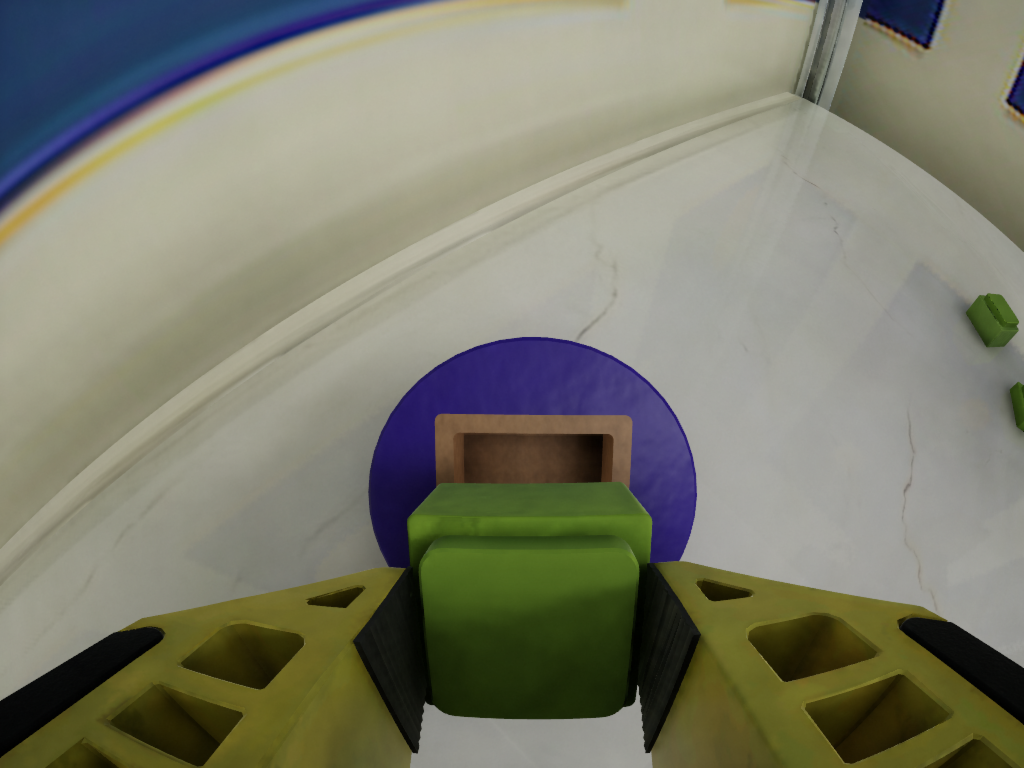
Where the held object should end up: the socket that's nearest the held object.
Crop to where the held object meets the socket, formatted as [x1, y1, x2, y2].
[350, 340, 730, 720]
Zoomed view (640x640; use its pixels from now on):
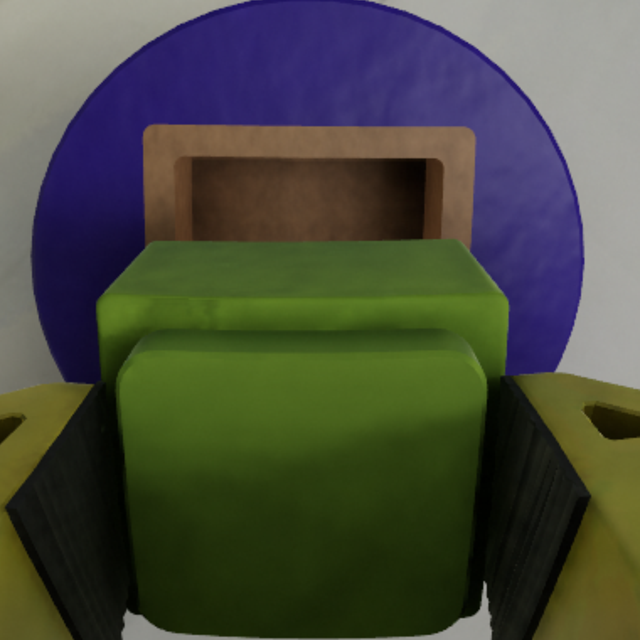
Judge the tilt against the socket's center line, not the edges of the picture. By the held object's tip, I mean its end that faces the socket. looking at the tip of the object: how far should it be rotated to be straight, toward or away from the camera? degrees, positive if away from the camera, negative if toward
-3°
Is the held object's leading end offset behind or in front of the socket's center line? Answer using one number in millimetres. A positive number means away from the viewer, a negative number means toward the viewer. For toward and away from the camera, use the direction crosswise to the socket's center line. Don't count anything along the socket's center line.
4
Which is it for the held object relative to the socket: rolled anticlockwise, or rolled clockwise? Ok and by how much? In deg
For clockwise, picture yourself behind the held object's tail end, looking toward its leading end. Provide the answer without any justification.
anticlockwise, 1 degree
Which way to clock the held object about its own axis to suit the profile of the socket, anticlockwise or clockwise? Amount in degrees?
clockwise, 1 degree
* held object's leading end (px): (305, 388)
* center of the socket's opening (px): (307, 286)
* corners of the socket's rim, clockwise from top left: (173, 155), (444, 158), (430, 401), (180, 398)
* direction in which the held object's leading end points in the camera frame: [0.05, -0.02, 1.00]
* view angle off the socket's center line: 20 degrees
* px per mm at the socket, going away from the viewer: 7.4
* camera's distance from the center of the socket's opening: 10.0 cm
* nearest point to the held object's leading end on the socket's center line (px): (306, 354)
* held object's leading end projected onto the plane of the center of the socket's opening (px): (306, 315)
